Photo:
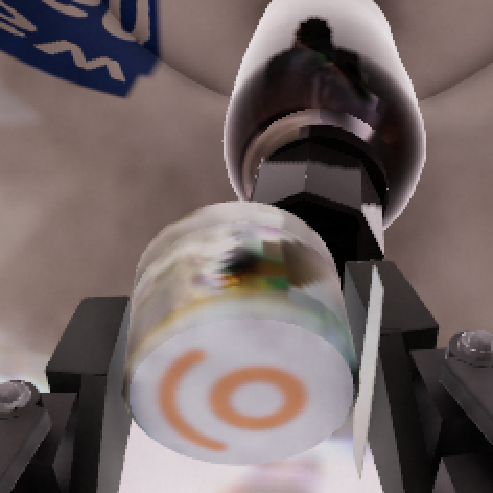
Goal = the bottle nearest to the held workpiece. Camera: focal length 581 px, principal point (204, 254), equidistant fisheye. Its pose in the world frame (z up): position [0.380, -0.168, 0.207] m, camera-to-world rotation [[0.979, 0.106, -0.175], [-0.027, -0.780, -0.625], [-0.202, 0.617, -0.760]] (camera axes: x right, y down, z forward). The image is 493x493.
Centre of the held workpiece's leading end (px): (237, 294)
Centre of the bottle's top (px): (308, 256)
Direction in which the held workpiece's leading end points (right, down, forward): [0.02, -0.57, 0.82]
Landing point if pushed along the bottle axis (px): (252, 232)
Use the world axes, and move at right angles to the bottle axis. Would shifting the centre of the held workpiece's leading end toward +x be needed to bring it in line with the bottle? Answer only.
Yes
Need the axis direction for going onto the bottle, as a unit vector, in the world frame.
[0.00, 0.00, -1.00]
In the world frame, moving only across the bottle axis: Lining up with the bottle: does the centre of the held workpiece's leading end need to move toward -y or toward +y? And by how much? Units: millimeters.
3.9 mm -y
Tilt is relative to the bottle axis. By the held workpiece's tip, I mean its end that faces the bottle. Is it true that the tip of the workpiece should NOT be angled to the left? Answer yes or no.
yes
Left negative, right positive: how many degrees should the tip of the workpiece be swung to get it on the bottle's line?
11°
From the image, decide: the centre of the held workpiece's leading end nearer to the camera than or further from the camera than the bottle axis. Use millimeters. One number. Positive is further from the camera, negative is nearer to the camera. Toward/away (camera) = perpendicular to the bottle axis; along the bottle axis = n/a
-3.1
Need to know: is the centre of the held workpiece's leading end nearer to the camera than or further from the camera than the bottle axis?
Nearer
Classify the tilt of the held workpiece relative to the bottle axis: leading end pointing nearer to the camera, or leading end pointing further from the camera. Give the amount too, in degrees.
5 deg further
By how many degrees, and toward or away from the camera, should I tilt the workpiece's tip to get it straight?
5 degrees, toward the camera.
